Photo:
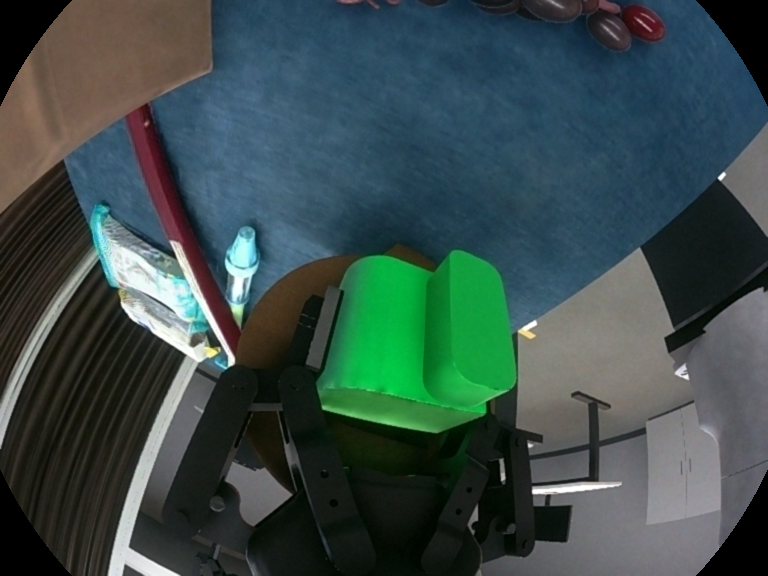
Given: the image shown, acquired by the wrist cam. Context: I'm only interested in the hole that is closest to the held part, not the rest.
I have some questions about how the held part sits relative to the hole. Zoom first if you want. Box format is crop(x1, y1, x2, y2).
crop(220, 210, 550, 540)
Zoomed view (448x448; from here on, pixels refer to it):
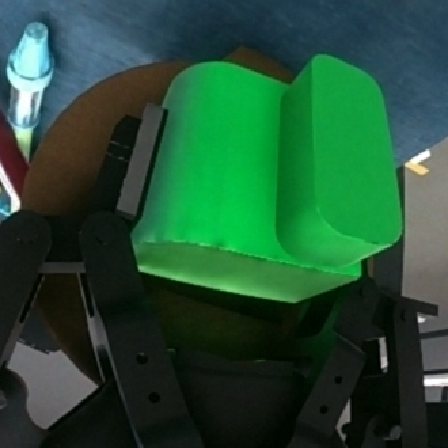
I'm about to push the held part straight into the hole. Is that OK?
Not yet. Swing the held part's back end 2.4° right and 4.7° down in the image, pivoting on its leading end. Twist it 5.5° clockwise, as seen from its back end. Shift the held part 5.2 mm right and 4.5 mm down in the image. Then guide it straight in.
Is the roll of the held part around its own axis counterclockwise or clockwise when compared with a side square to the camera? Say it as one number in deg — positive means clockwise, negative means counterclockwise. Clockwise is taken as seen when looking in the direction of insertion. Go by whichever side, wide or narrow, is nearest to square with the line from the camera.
-32.8
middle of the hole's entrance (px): [227, 224]
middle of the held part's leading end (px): [222, 205]
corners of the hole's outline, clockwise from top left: [175, 124], [306, 183], [282, 325], [121, 273]
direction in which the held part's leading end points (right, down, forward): [-0.37, 0.57, 0.73]
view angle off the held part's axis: 31.7°
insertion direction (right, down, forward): [-0.41, 0.50, 0.76]
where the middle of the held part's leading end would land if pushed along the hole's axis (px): [214, 211]
